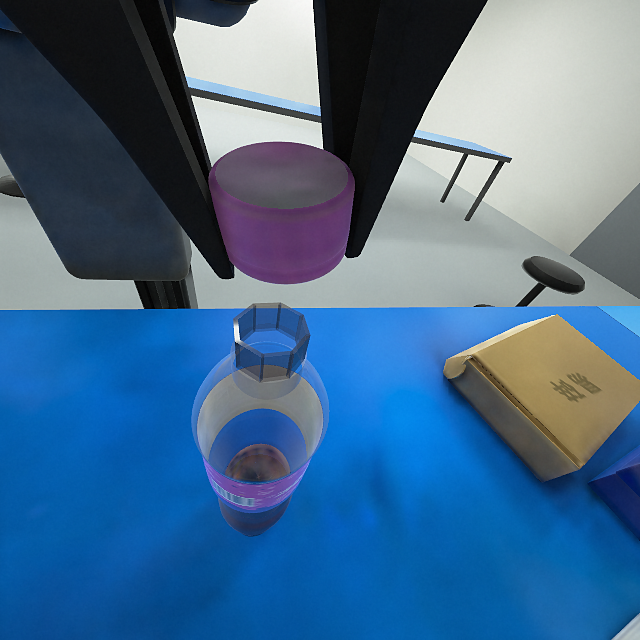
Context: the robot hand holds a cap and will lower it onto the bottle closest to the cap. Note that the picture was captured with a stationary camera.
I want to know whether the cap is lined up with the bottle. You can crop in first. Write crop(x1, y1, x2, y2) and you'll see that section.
crop(160, 160, 460, 460)
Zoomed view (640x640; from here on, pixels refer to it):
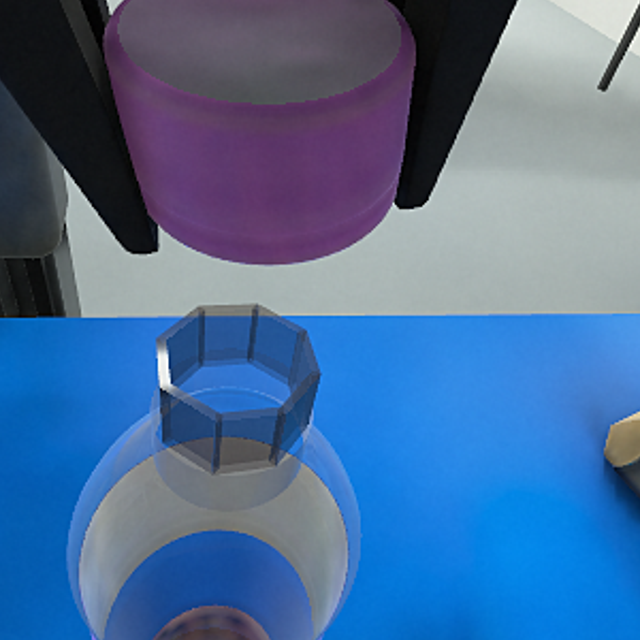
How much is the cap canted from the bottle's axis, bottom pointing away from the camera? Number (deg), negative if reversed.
+11
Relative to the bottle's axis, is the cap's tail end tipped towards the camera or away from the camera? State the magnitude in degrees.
towards, 11°
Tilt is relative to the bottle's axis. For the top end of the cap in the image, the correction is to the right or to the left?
right
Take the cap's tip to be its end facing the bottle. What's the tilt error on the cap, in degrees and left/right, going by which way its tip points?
8° right
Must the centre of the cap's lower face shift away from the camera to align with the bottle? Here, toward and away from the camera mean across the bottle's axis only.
no
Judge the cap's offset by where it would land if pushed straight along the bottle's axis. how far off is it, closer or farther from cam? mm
farther, 3.3 mm
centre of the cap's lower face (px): (270, 172)
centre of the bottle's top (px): (239, 356)
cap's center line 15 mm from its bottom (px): (264, 44)
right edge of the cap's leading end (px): (396, 178)
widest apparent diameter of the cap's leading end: 258 px
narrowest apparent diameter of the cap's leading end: 169 px
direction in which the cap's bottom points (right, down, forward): [-0.07, 0.57, 0.82]
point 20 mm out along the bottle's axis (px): (250, 245)
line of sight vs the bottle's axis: 44°
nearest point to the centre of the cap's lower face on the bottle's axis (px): (256, 184)
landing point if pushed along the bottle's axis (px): (250, 341)
